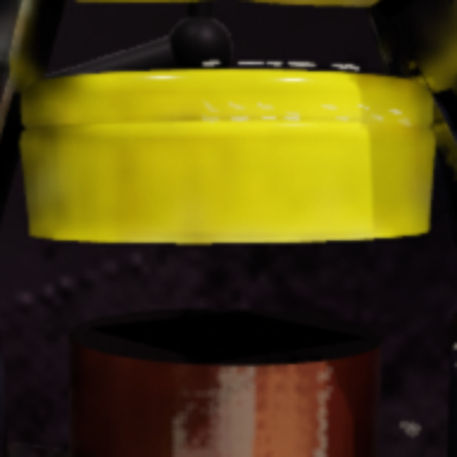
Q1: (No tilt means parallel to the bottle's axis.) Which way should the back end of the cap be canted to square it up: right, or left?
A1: It should be canted right.
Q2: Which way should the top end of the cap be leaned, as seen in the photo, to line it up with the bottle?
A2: Right
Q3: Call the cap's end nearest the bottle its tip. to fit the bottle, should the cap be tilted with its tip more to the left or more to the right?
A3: left
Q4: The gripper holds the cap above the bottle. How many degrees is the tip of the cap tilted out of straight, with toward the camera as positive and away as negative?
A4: +2°
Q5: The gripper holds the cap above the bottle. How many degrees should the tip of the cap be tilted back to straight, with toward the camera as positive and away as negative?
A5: -2°
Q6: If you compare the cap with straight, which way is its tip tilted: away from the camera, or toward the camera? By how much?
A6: Toward the camera, 2 degrees
